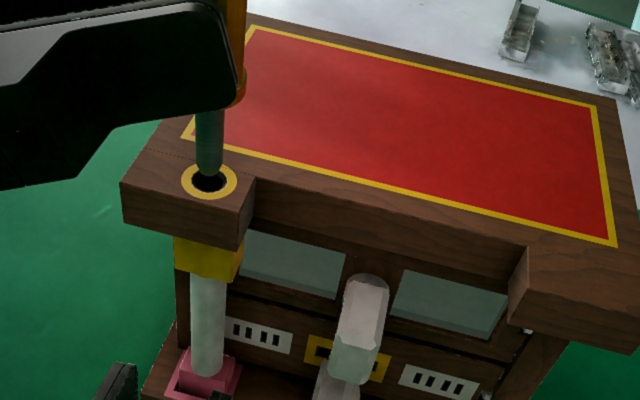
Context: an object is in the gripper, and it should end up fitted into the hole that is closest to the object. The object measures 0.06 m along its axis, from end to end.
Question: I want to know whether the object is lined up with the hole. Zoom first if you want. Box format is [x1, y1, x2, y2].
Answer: [80, 40, 280, 240]
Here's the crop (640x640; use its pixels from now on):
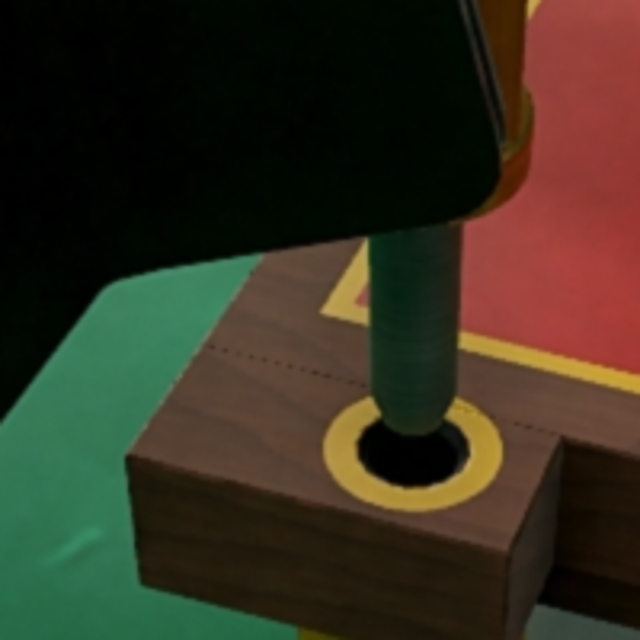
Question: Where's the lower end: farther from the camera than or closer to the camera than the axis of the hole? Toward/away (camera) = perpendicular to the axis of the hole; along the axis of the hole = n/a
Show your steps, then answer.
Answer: Lower end at (413, 416), hole at (413, 448)
Gap along the axis ≈ 6.6 mm
Pushed straight in, it lands at (412, 484)
Its miss has a component of 35.6 px closer to the camera
Scale that way ≈ 9.44 px/mm
Offset = 35.6 / 9.44 = 3.8 mm
So: Closer
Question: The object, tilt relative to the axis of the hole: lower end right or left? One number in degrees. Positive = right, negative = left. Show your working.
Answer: Lower end at (413, 416)
10 mm back along its center line: (414, 315)
If it were straight, that would be at (415, 306)
The difference has a component of 0.2 px left
At about 15.2 px/mm, that's 0.2 / 15.2 = 0.0 mm
Its back end leans asin(0.0 / 10) = 0° that way
So: 0
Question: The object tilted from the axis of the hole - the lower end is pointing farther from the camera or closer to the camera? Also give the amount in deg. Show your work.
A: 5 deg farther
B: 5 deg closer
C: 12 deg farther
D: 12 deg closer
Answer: Lower end at (413, 416)
10 mm back along its center line: (414, 315)
If it were straight, that would be at (415, 306)
The difference has a component of 8.8 px closer to the camera
At about 9.55 px/mm, that's 8.8 / 9.55 = 0.9 mm
Its back end leans asin(0.9 / 10) = 5° that way, so its lower end points farther from the camera
So: A
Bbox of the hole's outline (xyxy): [363, 415, 463, 482]
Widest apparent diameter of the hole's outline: 99 px
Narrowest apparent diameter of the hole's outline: 67 px
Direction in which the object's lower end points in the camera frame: [-0.14, 0.64, 0.76]
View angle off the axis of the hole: 47 deg
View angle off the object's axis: 42 deg
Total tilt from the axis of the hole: 5 deg
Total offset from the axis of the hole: 3.8 mm
